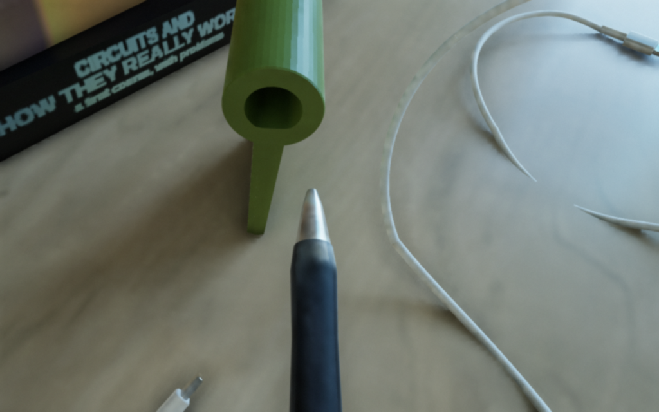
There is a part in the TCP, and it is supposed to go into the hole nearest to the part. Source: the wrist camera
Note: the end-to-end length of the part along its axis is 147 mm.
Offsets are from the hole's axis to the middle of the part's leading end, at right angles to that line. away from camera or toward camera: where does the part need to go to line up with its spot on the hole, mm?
toward camera, 5.2 mm
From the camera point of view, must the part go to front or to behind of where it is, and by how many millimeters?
To front, 5.2 mm
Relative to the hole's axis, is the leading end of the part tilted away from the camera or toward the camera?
toward
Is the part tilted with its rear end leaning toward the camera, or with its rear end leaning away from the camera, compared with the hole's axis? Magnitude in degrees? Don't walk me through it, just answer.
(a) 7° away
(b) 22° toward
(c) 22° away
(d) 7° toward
a
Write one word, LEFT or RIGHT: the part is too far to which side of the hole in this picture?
RIGHT
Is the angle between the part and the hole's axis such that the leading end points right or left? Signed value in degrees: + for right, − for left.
0
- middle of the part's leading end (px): (312, 191)
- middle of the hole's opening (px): (273, 110)
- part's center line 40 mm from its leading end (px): (311, 348)
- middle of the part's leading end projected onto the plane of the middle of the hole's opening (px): (311, 126)
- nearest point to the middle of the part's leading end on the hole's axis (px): (269, 176)
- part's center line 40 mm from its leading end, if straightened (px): (312, 340)
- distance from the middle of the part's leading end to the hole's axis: 11.8 mm
